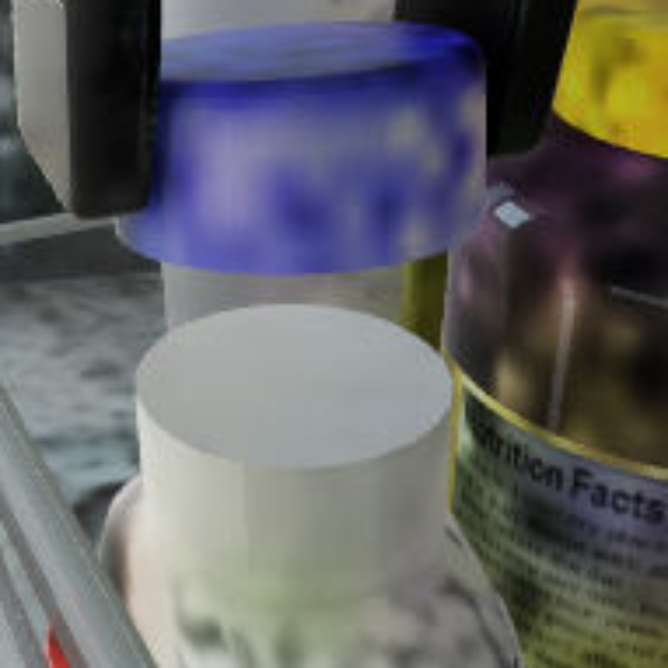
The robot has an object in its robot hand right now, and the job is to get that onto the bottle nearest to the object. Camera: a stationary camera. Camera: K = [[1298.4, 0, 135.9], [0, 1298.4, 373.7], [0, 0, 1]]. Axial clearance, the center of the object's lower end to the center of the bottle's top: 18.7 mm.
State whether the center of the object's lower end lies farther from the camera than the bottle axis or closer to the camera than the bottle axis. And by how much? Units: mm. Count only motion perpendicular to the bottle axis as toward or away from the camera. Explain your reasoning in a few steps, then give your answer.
Leading end at (296, 220), bottle at (293, 376)
Gap along the axis ≈ 18.7 mm
Pushed straight on, it lands at (293, 376)
Its miss has a component of 0.4 px farther from the camera
Scale that way ≈ 4.46 px/mm
Offset = 0.4 / 4.46 = 0.1 mm
Final answer: 0.1 mm farther
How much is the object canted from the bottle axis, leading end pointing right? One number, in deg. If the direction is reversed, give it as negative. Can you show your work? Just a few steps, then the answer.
Leading end at (296, 220)
10 mm back along its center line: (292, 124)
If it were straight, that would be at (298, 127)
The difference has a component of 5.6 px left
At about 9.98 px/mm, that's 5.6 / 9.98 = 0.6 mm
Its back end leans asin(0.6 / 10) = 3° that way, so its leading end points right
Final answer: 3
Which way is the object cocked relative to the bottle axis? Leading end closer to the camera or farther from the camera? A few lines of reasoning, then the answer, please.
If it were straight, the object would be seen about 67° from end-on
It's seen about 74° from end-on
Its back end leans 74 - 67 = 7° farther from the camera, so its leading end points closer to the camera
Final answer: closer
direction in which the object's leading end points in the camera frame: [0.08, 0.92, 0.37]
